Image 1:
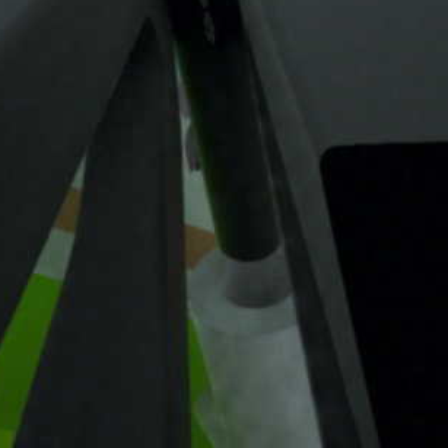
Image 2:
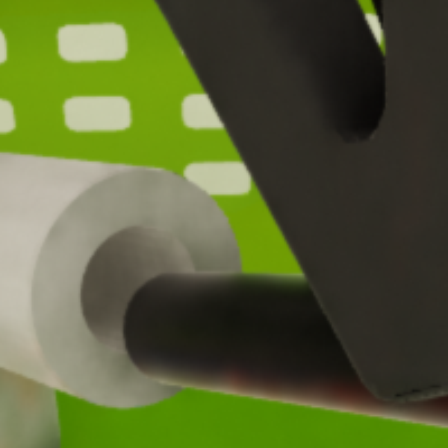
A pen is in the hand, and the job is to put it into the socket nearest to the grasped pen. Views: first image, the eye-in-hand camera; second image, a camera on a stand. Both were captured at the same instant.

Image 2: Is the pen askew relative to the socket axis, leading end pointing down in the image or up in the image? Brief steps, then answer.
Leading end at [169, 327]
20 mm back along its center line: [300, 338]
If it were straight, that would be at [306, 365]
The difference has a component of 24.1 px up in the image
At about 13.97 px/mm, that's 24.1 / 13.97 = 1.7 mm
Its tail end leans asin(1.7 / 20) = 5° that way, so its leading end points down in the image
Answer: down
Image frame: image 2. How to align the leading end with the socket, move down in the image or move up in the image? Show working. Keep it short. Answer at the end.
Leading end at [169, 327], socket at [138, 290]
Gap along the axis ≈ 5.0 mm
Pushed straight in, it lands at [140, 319]
Its miss has a component of 27.6 px down in the image
Scale that way ≈ 11.74 px/mm
Offset = 27.6 / 11.74 = 2.4 mm
Answer: up
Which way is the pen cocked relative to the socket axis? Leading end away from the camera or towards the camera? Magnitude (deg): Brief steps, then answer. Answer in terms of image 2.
If it were straight, the pen would be seen about 31° from end-on
It's seen about 28° from end-on
Its tail end leans 31 - 28 = 3° towards the camera, so its leading end points away from the camera
Answer: 3 degrees away
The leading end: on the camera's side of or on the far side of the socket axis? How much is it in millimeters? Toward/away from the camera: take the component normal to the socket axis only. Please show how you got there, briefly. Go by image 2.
Image 2: leading end at [169, 327], socket at [138, 290]
Image 1: leading end at [251, 240], socket at [259, 279]
Let g be the gap along the axis, d the offset away from image 2's camera, and s the offset downward in image 2
s ≈ 2.4 mm
In image 2 it looks 3.2 mm out along the axis: 0.49 g + 0.87 d - 0.01 s = 3.2
In image 1 it looks 5.4 mm out along the axis: 0.73 g + 0.25 d + 0.63 s = 5.4
Solving: g = 5.0 mm, d = 0.9 mm
Answer: 0.9 mm to the far side
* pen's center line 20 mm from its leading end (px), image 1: [230, 127]
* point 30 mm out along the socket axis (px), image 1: [220, 93]
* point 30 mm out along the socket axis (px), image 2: [346, 341]
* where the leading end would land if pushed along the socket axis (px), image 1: [256, 266]
